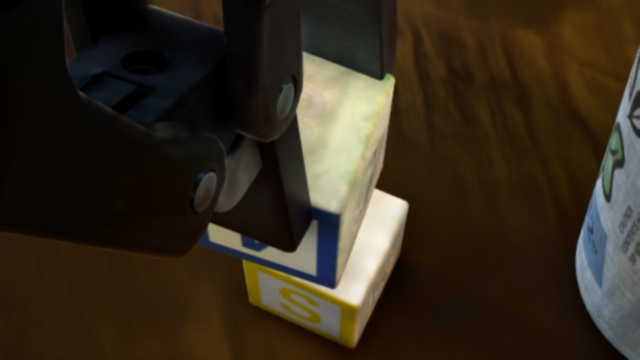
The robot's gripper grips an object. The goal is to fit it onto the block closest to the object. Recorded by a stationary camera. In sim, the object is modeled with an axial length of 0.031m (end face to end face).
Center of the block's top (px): (326, 227)
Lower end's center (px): (290, 203)
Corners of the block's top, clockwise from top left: (297, 153), (411, 200), (359, 308), (239, 255)
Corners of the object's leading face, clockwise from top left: (248, 123), (384, 164), (337, 292), (191, 245)
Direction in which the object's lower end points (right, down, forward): [-0.01, 0.50, 0.86]
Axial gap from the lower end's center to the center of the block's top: 2.71 cm
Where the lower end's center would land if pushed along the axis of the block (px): (293, 261)

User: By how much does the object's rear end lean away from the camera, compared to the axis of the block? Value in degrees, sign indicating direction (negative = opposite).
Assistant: 0

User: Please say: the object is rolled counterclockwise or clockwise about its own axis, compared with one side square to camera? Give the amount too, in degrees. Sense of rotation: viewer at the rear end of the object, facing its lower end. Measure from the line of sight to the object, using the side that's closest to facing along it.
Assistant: Clockwise, 22 deg

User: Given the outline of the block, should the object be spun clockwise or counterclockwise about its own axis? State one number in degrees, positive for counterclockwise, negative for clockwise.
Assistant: -6

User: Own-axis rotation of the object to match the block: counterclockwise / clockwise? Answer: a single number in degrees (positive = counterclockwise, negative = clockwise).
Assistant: -6

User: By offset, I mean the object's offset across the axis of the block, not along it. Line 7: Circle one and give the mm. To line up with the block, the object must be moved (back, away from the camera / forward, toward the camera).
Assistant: Back, away from the camera, 8.3 mm

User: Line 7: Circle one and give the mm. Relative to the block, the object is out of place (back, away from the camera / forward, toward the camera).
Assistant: Forward, toward the camera, 8.3 mm
